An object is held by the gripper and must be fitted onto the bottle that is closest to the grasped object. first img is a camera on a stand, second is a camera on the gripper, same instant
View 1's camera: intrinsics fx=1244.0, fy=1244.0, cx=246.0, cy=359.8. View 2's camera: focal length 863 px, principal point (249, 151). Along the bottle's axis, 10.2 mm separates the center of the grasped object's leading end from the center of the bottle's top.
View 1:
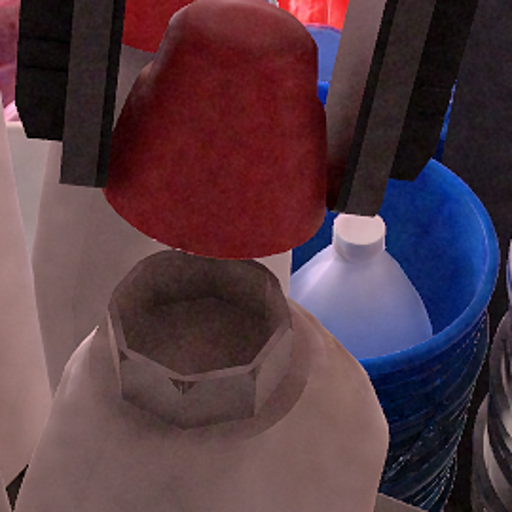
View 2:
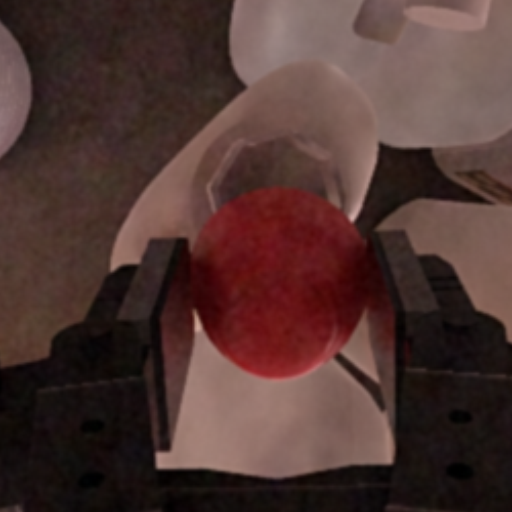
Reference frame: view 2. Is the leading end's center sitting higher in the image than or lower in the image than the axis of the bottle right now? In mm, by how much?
lower, 15.0 mm
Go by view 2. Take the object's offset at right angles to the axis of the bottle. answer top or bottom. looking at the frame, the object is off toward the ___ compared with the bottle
bottom
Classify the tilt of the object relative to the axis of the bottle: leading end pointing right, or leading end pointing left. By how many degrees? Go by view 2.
right, 10 degrees
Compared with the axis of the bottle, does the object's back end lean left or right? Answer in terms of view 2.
left
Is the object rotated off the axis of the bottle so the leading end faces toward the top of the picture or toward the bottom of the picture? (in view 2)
up
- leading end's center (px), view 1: (212, 191)
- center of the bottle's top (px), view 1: (199, 309)
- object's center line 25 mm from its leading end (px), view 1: (242, 45)
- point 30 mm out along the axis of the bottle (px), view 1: (196, 158)
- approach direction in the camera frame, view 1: [-0.02, 0.64, 0.77]
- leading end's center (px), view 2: (279, 276)
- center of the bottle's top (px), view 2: (279, 196)
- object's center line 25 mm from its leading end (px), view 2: (277, 315)
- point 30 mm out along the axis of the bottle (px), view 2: (307, 201)
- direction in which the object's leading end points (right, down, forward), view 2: [0.04, -0.12, 0.99]
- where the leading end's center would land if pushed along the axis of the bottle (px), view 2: (271, 270)
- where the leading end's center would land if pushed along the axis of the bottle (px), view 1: (212, 239)
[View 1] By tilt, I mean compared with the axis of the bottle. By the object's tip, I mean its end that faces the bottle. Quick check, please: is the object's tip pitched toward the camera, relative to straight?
Yes
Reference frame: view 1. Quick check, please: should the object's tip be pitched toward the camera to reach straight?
No
